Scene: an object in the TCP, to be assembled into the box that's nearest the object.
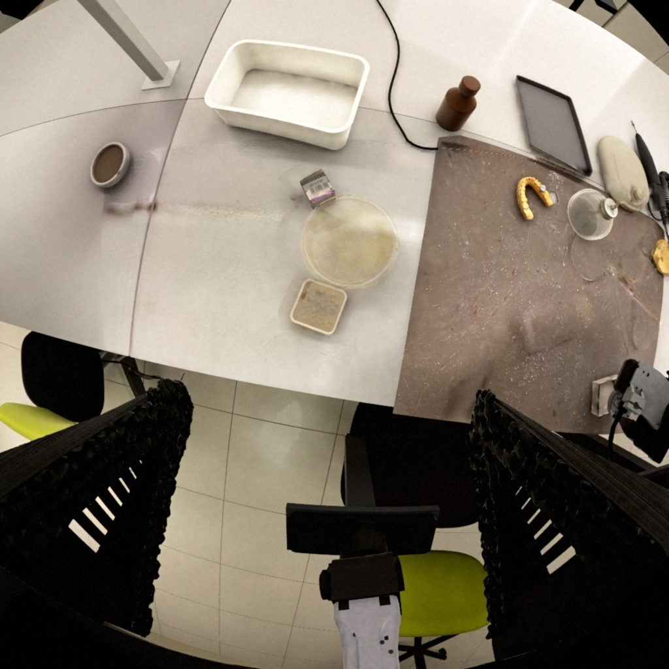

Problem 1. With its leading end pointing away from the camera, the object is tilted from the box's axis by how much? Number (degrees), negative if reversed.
13
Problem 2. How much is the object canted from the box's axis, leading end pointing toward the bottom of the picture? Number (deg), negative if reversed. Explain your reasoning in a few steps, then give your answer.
Leading end at (619, 402)
10 mm back along its center line: (623, 403)
If it were straight, that would be at (623, 404)
The difference has a component of 0.4 px toward the top of the picture
At about 0.7 px/mm, that's 0.4 / 0.7 = 0.6 mm
Its rear end leans asin(0.6 / 10) = 3° that way, so its leading end points toward the bottom of the picture
So: 3
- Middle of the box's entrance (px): (610, 396)
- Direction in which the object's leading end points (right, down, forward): [0.22, 0.04, 0.97]
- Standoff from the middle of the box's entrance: 20.4 mm
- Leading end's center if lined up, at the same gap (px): (619, 399)
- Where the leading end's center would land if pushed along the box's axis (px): (610, 399)
